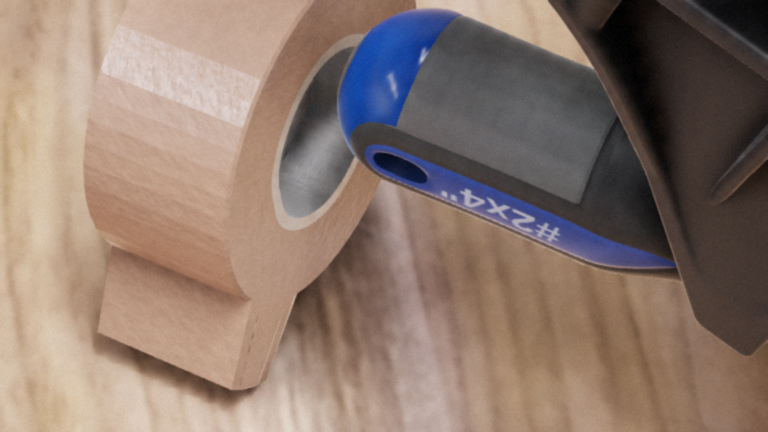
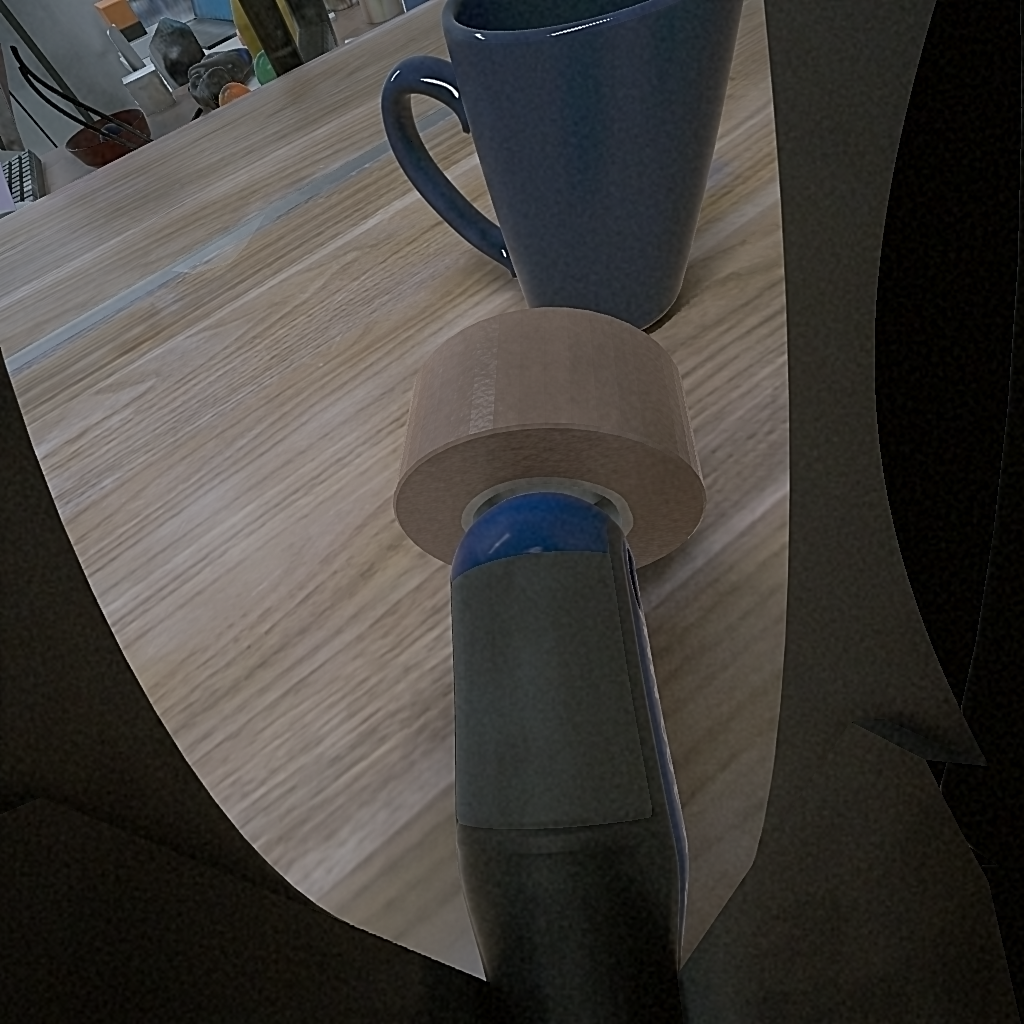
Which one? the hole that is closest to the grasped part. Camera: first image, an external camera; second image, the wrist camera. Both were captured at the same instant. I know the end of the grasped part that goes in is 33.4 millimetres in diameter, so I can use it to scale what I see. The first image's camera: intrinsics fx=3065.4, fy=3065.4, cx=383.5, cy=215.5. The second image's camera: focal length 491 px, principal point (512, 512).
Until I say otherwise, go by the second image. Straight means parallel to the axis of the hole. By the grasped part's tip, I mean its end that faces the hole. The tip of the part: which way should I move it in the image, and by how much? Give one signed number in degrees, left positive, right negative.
-6°

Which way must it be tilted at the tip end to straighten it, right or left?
right

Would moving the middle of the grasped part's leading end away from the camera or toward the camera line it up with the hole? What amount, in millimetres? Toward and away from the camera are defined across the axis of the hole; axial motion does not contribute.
18 mm away

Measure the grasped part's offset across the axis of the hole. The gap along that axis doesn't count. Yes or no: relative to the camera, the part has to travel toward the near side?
No

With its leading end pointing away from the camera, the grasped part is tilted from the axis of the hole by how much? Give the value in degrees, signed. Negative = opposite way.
-6

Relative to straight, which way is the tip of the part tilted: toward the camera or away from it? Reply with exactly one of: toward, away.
toward

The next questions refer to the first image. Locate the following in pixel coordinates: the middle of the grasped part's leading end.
(351, 67)

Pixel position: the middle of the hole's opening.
(326, 132)

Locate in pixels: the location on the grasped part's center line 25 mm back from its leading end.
(472, 118)

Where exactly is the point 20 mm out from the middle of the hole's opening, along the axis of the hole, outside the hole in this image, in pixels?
(418, 168)

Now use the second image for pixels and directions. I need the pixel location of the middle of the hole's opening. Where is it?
(546, 525)

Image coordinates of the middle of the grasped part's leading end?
(534, 504)

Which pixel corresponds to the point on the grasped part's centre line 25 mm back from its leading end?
(548, 631)

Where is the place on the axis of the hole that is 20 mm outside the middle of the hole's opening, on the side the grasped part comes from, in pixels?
(547, 607)

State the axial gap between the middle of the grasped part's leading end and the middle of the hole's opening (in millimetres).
5

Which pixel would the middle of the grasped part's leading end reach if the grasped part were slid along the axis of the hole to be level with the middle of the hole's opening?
(534, 482)

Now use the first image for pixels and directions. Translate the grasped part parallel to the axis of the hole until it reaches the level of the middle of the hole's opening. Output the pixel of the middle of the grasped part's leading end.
(327, 58)

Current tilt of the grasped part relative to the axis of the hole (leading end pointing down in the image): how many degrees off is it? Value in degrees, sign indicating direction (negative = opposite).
-1

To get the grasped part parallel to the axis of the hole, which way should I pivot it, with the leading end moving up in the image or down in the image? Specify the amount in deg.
1° down
